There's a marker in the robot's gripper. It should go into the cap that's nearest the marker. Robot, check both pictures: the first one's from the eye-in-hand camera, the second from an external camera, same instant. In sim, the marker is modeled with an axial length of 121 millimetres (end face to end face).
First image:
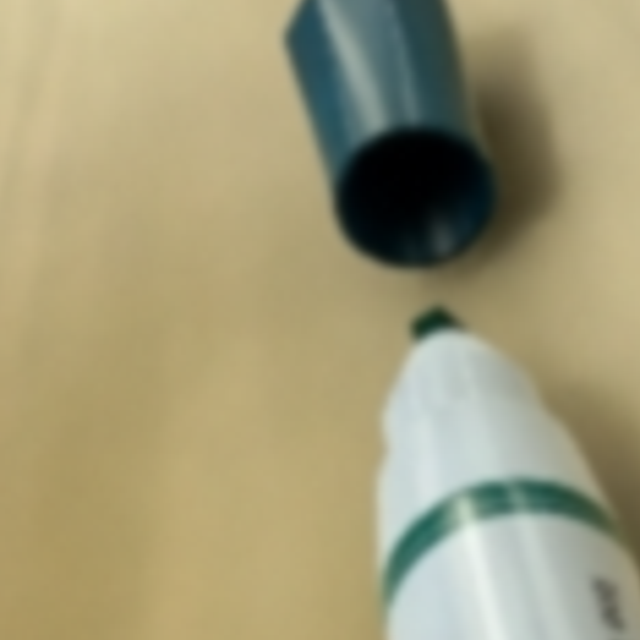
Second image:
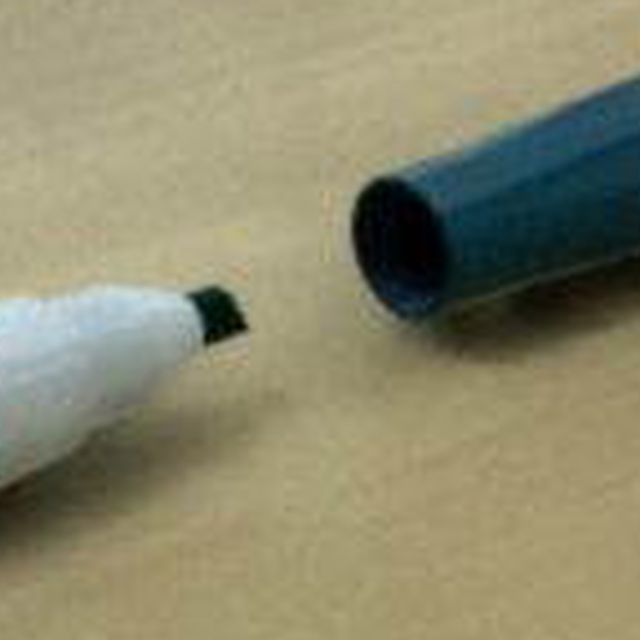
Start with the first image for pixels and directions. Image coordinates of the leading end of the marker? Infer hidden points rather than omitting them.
(442, 326)

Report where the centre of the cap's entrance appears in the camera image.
(415, 197)

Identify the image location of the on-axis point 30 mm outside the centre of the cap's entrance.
(463, 373)

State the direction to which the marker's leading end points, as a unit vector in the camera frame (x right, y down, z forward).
[-0.20, -0.50, 0.84]

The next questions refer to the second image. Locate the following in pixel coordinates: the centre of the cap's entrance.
(401, 248)

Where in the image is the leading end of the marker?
(241, 313)

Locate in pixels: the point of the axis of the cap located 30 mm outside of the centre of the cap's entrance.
(164, 333)

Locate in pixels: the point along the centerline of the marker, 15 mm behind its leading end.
(121, 356)

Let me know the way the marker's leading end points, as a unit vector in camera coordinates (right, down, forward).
[0.76, -0.27, 0.60]

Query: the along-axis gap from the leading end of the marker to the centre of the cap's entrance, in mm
19.3

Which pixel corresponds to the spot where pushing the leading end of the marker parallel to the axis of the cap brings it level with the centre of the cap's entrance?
(392, 259)

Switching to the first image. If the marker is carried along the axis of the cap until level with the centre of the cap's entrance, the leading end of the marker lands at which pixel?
(412, 217)

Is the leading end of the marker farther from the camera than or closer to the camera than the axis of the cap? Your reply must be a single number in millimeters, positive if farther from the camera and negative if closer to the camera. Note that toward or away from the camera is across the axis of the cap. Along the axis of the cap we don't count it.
1.8

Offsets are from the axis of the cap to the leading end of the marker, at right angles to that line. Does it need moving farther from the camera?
No.

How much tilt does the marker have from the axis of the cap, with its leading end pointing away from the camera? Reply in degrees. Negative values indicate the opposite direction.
0
